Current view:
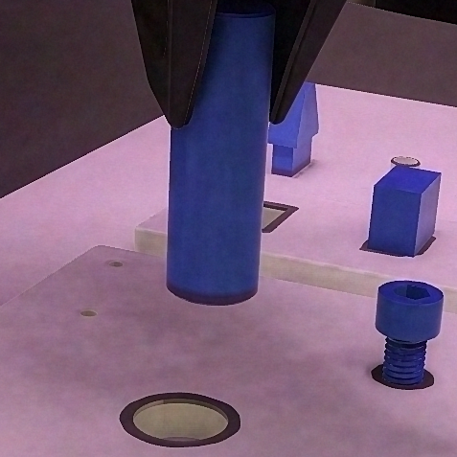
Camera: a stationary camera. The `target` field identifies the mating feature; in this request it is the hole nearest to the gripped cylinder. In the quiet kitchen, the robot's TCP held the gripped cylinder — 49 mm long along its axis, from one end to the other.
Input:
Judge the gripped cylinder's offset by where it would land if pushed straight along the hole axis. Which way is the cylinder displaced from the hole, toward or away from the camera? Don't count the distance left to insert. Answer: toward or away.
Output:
away

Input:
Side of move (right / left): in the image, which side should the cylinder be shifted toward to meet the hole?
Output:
Left
